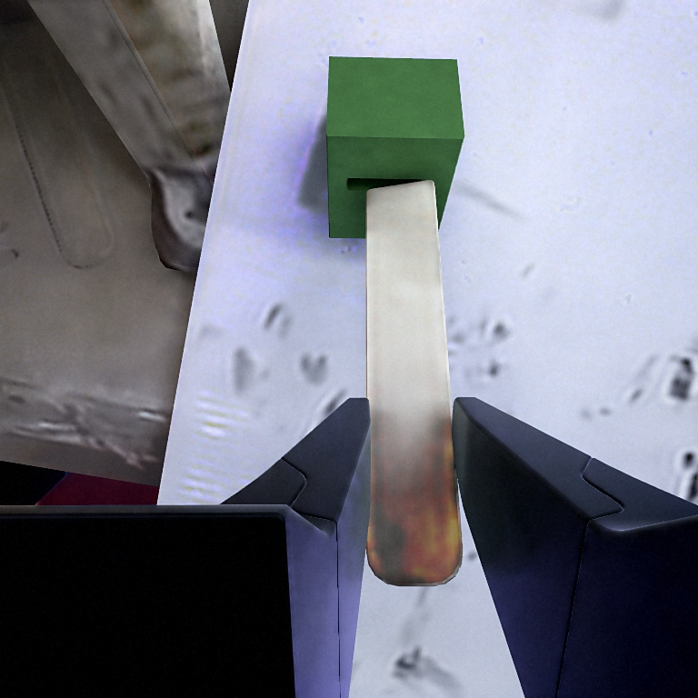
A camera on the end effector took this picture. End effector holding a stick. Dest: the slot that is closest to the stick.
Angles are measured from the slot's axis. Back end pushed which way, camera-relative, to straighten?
Away from the camera.
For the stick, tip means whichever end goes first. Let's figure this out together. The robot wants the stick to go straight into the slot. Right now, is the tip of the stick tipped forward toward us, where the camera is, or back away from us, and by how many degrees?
Back away from us, 3 degrees.
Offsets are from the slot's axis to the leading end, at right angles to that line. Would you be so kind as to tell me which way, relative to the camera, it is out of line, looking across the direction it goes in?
Toward the camera
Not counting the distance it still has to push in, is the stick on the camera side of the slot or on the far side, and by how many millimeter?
On the camera side, 2 mm.
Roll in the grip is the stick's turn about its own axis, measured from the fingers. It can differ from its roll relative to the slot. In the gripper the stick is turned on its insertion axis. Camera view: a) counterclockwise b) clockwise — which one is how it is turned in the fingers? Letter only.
a
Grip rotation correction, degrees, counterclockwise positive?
-13°
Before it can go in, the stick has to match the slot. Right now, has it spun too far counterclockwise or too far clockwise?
counterclockwise
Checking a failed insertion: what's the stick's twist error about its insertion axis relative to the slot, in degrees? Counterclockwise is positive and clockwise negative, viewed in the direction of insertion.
14°
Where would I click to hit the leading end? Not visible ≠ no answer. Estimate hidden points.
[399, 186]
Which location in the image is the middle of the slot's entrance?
[384, 184]
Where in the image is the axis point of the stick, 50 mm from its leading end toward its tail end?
[406, 358]
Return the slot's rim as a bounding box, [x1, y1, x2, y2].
[346, 177, 423, 191]
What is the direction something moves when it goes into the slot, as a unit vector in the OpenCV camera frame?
[0.01, -0.91, 0.41]
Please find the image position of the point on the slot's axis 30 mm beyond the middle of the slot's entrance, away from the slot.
[386, 281]
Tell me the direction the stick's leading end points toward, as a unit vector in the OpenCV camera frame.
[0.01, -0.89, 0.46]
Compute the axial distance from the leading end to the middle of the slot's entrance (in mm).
3 mm
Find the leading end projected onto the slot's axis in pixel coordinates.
[384, 193]
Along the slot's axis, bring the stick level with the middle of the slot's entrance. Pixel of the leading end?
[399, 178]
